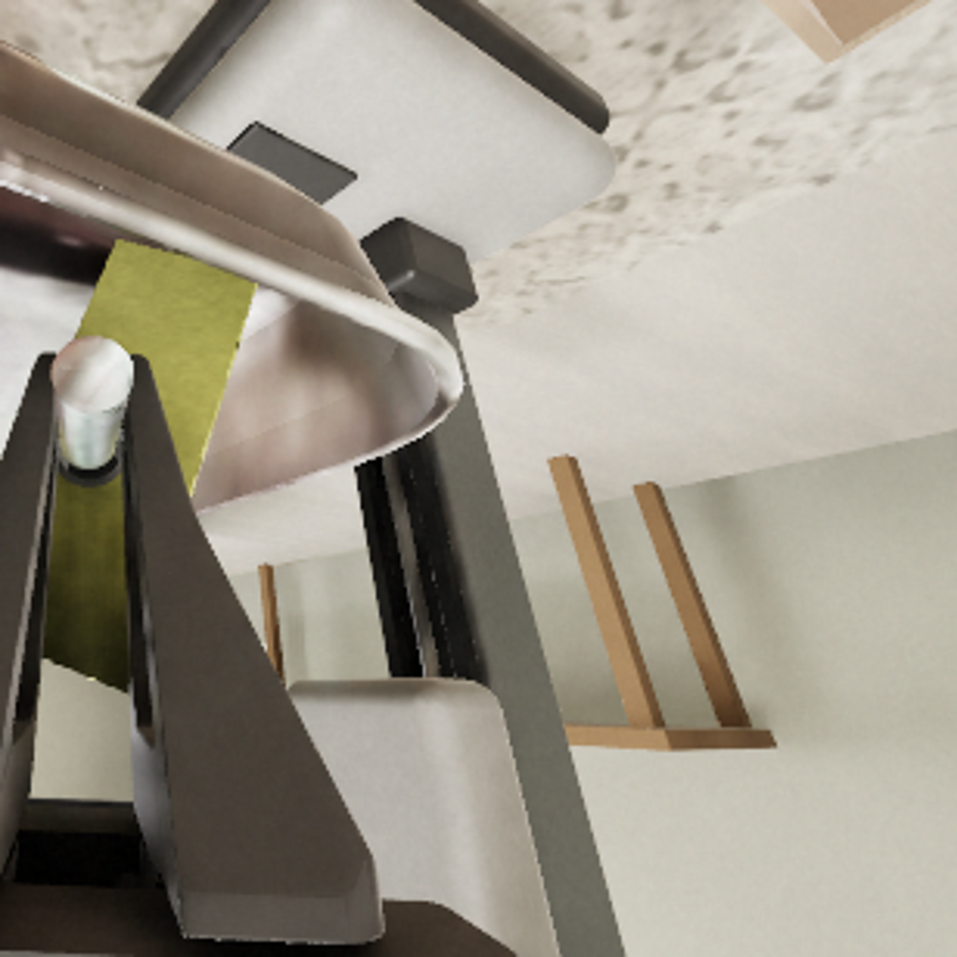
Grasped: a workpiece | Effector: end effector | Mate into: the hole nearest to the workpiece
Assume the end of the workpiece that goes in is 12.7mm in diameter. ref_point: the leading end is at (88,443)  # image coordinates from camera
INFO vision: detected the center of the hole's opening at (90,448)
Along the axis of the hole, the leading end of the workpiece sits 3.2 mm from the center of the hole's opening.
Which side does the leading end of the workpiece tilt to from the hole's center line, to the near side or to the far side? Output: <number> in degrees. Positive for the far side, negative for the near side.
4
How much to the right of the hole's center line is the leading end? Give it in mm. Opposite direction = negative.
0
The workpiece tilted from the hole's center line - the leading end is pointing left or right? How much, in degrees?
4° left
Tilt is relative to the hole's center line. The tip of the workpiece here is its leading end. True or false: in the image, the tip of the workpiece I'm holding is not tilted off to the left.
False
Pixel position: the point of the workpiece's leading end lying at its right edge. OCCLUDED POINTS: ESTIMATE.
(114,439)
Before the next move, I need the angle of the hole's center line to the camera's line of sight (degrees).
20
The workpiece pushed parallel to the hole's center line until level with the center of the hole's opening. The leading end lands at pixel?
(89,448)
